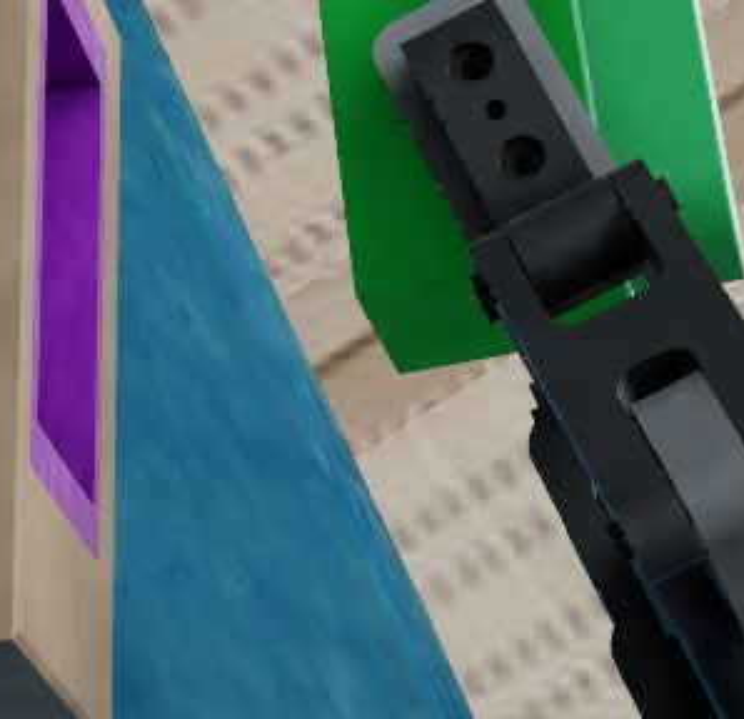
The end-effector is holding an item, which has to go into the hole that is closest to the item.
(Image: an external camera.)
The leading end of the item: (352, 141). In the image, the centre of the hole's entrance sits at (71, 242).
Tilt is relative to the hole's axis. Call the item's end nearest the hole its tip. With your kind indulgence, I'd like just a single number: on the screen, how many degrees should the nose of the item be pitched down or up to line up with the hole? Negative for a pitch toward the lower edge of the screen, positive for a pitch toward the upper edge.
+7°
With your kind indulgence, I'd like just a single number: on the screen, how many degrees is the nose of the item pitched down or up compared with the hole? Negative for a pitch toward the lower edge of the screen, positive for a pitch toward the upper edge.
-7°
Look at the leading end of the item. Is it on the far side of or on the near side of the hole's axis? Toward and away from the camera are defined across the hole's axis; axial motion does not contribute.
far side
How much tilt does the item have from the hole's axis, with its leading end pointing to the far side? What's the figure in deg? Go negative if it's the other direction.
2
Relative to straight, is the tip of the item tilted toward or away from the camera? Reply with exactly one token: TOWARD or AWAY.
AWAY
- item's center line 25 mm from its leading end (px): (523, 107)
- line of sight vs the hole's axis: 78°
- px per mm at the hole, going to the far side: 1.5
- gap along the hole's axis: 39.1 mm
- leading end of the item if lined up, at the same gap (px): (347, 223)
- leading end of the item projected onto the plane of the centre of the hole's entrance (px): (84, 160)
